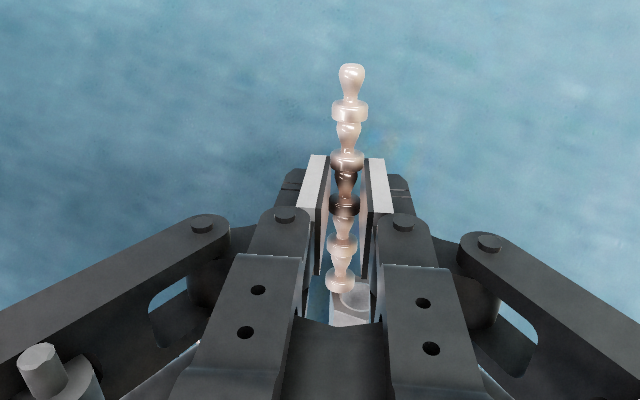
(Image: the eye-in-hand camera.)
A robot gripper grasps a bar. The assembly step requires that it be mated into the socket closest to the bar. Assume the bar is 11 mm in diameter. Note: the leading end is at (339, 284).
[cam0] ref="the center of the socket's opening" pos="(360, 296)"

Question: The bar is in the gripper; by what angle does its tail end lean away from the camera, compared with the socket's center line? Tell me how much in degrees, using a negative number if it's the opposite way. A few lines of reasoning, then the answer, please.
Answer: If it were straight, the bar would be seen about 48° from end-on
It's seen about 51° from end-on
Its tail end leans 51 - 48 = 3° away from the camera, so its leading end points towards the camera
=> 3
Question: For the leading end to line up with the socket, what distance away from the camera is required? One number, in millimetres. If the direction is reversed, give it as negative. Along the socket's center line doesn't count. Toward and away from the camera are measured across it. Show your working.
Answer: Leading end at (339, 284), socket at (360, 296)
Gap along the axis ≈ 1.2 mm
Pushed straight in, it lands at (339, 287)
Its miss has a component of 7.4 px away from the camera
Scale that way ≈ 1.86 px/mm
Offset = 7.4 / 1.86 = 4.0 mm
=> -4.0
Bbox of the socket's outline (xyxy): [341, 283, 378, 309]
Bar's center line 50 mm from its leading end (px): (346, 161)
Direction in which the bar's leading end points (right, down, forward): [-0.02, 0.89, 0.45]
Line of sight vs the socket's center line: 47°
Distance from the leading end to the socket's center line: 8.8 mm
